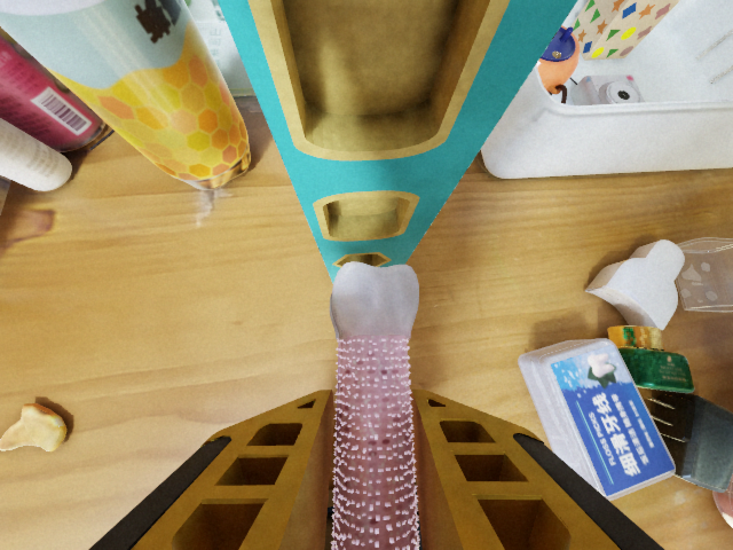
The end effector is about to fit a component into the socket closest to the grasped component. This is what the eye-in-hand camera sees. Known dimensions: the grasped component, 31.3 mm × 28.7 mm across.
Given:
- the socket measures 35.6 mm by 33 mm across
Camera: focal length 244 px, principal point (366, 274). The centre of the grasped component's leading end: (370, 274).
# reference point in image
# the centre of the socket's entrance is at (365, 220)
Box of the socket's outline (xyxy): [323, 196, 408, 238]
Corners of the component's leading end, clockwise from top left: (343, 259), (414, 263), (388, 285), (336, 283)
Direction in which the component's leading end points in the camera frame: [-0.01, -0.96, 0.27]
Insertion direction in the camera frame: [-0.09, -0.96, 0.25]
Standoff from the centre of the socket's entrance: 25.2 mm
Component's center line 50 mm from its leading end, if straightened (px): (384, 424)
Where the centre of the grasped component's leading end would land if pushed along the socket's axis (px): (364, 213)
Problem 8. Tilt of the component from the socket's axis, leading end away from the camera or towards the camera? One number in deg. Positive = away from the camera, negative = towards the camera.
1
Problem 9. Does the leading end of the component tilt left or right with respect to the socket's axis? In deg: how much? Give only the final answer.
Right, 5°
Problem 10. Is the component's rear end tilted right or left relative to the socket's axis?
Left
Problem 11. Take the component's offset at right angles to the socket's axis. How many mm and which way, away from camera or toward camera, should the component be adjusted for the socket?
5.9 mm away from the camera.
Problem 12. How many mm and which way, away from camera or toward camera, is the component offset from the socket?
5.9 mm toward the camera.
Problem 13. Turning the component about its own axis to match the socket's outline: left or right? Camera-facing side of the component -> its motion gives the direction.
Left
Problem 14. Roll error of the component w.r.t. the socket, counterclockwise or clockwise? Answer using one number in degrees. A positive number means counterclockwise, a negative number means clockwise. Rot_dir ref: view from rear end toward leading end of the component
-8
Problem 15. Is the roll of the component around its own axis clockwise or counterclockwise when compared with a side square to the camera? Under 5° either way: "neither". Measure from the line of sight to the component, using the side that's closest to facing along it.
Clockwise
